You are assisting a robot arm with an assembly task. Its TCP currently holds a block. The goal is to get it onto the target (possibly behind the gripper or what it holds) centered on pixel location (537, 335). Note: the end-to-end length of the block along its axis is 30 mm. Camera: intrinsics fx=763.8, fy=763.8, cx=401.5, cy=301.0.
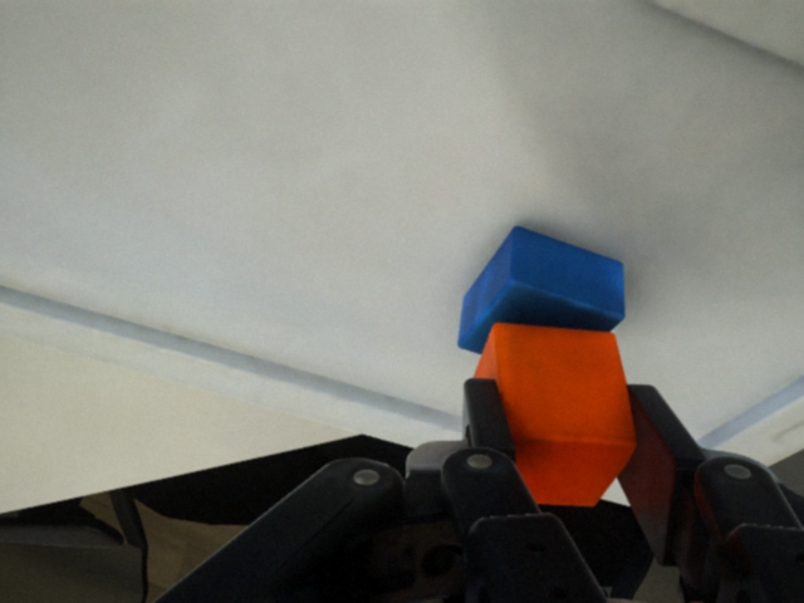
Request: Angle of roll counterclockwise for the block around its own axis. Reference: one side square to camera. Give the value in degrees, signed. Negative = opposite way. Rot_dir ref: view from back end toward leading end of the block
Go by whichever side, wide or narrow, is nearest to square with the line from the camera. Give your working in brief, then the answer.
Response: Across its leading end, its midline runs from (478, 358) to (594, 367)
Square to the camera, that would run from (477, 371) to (598, 354)
So it's rolled about 21° clockwise
=> -21
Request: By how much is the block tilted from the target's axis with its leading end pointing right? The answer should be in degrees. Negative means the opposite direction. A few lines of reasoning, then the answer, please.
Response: Leading end at (537, 363)
30 mm back along its center line: (554, 475)
If it were straight, that would be at (532, 479)
The difference has a component of 21.6 px right
At about 4.67 px/mm, that's 21.6 / 4.67 = 4.6 mm
Its back end leans asin(4.6 / 30) = 9° that way, so its leading end points left
=> -9
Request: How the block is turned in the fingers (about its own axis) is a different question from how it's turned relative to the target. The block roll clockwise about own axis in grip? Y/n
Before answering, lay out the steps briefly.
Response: Across its leading end, its midline runs from (478, 358) to (594, 367)
Square in the fingers, that would run from (477, 363) to (596, 363)
So it's rolled about 8° clockwise
=> Yes
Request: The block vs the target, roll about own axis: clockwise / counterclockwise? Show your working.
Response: Across its leading end, its midline runs from (478, 358) to (594, 367)
Matched to the target, that would run from (482, 351) to (589, 374)
So it's rolled about 11° counterclockwise
=> Counterclockwise
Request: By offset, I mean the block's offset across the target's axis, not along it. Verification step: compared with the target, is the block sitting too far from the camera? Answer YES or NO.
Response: YES
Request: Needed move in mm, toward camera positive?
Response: 3.2 mm
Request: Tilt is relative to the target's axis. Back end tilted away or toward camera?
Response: toward
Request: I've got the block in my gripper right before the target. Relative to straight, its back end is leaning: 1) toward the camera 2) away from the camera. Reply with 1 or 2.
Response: 1
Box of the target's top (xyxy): [455, 280, 629, 381]
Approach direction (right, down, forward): [0.14, -0.81, 0.58]
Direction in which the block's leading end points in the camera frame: [-0.01, -0.76, 0.65]
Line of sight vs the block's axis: 55°
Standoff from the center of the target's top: 6.0 mm
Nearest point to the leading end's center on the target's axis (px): (536, 356)
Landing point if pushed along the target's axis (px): (538, 342)
